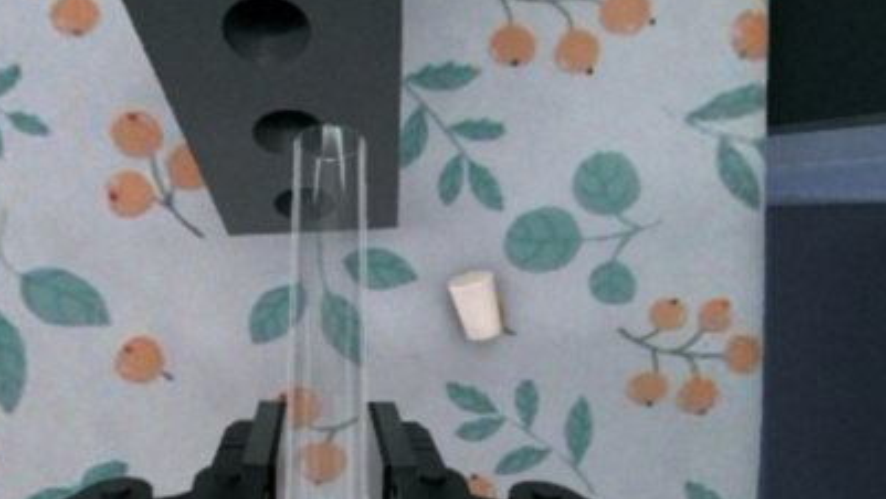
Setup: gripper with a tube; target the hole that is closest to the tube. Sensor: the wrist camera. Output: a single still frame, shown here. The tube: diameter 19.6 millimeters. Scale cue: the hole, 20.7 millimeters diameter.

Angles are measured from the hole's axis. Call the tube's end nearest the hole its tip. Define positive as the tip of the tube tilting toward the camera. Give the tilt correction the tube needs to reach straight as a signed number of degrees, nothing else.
-9
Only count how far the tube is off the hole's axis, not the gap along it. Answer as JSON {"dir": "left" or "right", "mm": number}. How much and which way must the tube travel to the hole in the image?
{"dir": "left", "mm": 11.5}
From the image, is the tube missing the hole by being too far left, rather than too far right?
No
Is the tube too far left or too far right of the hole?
right
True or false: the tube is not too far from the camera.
True
